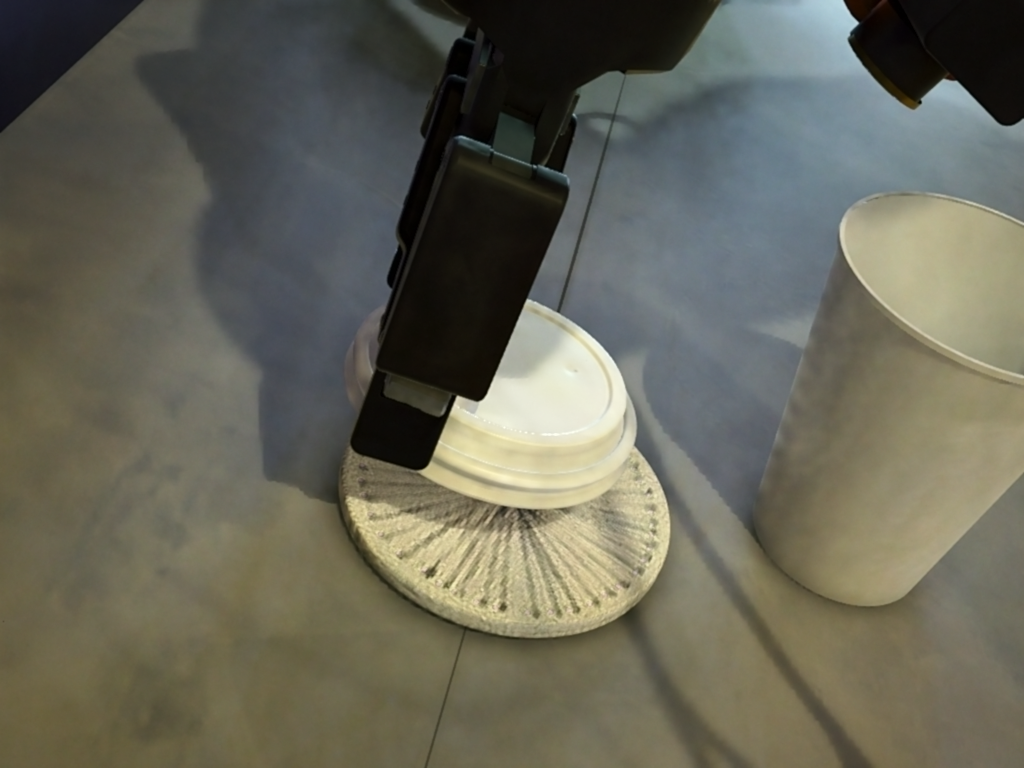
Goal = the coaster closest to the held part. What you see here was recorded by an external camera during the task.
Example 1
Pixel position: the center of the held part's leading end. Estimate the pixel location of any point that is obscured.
[489, 403]
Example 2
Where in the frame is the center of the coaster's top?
[509, 487]
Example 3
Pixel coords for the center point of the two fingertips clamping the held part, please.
[396, 391]
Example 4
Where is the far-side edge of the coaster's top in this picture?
[540, 384]
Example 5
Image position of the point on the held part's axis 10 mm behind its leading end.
[500, 377]
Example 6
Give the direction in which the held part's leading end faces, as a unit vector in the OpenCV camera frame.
[-0.33, 0.77, 0.55]
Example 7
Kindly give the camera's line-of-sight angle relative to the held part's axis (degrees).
55
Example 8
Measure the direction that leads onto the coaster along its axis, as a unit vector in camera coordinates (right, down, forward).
[-0.24, 0.73, 0.64]
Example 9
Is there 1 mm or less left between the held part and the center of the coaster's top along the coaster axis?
no
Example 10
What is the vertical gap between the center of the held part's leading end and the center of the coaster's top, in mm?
23.0
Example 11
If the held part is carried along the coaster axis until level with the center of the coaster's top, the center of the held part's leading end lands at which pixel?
[473, 456]
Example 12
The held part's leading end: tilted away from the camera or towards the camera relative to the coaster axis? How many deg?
6° towards
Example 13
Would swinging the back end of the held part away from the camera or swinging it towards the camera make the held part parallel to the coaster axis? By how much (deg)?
6° towards
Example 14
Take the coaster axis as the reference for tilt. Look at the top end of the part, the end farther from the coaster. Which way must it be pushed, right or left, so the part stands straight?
Left
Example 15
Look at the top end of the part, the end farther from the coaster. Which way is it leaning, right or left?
Right
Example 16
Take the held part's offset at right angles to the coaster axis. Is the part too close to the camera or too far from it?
Too far
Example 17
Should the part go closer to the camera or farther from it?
Closer
